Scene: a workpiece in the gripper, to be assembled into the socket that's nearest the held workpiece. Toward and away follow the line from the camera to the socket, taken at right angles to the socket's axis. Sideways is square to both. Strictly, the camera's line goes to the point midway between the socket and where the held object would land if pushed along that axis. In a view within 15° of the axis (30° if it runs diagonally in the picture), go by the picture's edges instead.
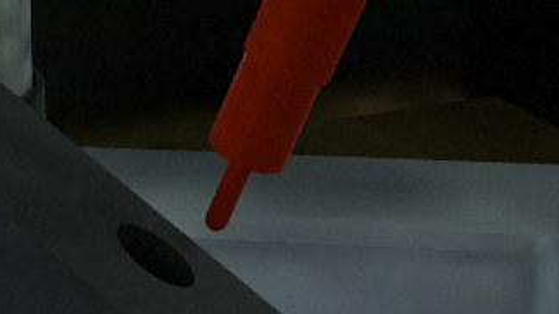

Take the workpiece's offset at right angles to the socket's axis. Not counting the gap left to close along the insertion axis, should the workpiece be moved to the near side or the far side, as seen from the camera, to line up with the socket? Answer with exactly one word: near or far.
near
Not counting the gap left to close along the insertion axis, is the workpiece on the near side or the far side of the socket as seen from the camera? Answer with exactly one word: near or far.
far
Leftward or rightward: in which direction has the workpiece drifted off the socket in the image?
Rightward
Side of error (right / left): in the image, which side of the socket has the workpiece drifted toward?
Right
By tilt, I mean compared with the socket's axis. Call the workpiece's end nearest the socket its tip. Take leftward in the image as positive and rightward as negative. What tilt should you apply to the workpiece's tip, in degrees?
13°
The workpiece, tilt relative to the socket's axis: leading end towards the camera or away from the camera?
Away
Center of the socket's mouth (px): [155, 255]
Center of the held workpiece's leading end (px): [212, 229]
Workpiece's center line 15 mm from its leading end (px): [267, 105]
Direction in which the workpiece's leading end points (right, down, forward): [-0.30, 0.83, 0.46]
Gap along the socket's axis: 2.2 mm
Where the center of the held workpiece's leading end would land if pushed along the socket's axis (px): [199, 245]
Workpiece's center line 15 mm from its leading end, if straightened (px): [299, 118]
